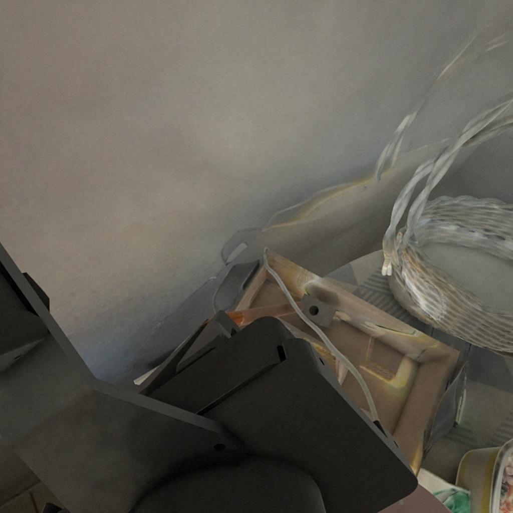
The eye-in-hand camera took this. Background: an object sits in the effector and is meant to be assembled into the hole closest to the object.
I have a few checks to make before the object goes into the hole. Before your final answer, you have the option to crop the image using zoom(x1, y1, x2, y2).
zoom(240, 260, 340, 360)
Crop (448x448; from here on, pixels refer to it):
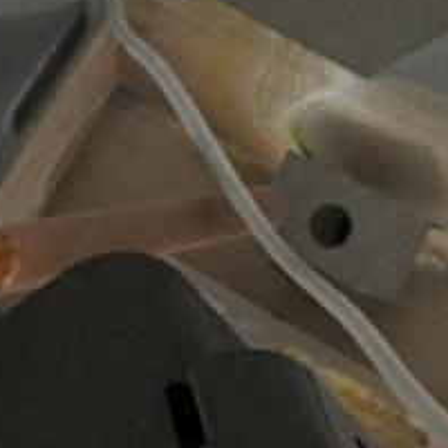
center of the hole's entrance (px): (330, 226)
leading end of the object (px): (265, 207)
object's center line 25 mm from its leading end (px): (230, 214)
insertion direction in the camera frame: [0.49, 0.25, 0.83]
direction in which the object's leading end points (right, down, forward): [0.39, 0.07, 0.92]
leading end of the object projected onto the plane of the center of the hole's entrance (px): (315, 224)
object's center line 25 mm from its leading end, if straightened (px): (217, 190)
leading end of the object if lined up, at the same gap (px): (280, 208)
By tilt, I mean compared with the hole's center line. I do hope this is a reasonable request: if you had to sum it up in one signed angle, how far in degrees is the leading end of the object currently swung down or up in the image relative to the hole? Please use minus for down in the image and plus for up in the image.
+8°
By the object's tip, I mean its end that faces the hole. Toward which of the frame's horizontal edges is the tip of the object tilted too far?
Toward the top edge
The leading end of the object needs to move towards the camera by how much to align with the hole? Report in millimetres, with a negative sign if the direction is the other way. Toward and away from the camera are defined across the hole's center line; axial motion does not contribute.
3.4
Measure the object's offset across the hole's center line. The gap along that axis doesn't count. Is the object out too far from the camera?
Yes
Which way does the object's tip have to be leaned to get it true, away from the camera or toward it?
Toward
